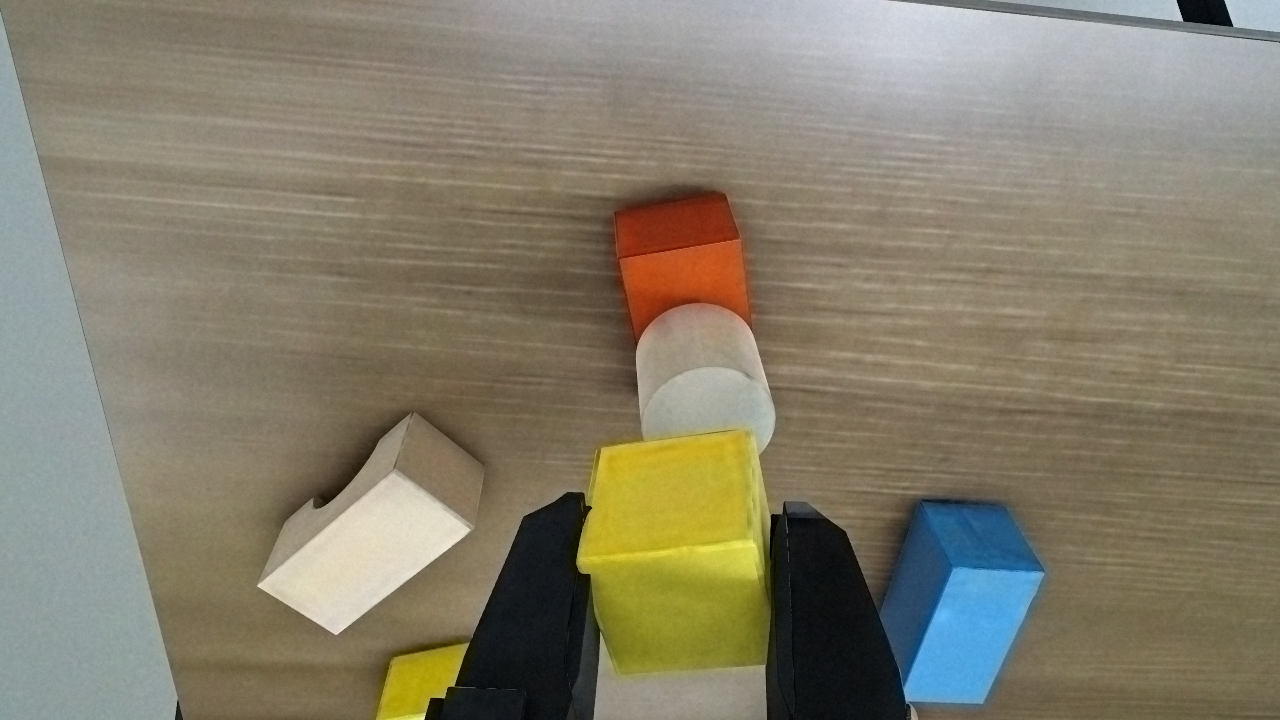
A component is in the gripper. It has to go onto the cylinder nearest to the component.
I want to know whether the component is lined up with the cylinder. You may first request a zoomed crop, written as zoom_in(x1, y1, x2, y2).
zoom_in(410, 250, 880, 720)
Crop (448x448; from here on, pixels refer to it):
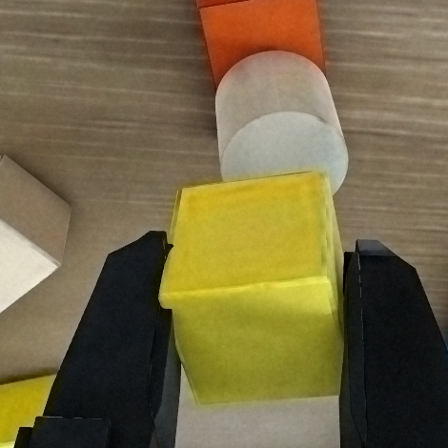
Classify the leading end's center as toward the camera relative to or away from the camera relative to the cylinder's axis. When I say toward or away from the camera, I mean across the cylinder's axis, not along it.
toward
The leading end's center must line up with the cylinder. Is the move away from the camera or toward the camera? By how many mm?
3.9 mm away
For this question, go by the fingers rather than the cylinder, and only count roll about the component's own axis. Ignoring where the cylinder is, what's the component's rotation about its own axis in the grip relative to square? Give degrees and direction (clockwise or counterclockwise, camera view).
11° counterclockwise
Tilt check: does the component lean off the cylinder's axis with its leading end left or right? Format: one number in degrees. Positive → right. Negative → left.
7
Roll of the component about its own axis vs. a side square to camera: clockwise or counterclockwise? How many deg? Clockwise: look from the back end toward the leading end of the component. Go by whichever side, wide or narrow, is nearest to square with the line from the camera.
13° counterclockwise
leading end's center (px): [264, 233]
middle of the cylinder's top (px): [285, 166]
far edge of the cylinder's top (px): [292, 217]
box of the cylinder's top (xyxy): [220, 111, 348, 217]
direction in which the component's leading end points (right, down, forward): [0.08, -0.54, 0.84]
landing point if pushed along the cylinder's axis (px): [254, 157]
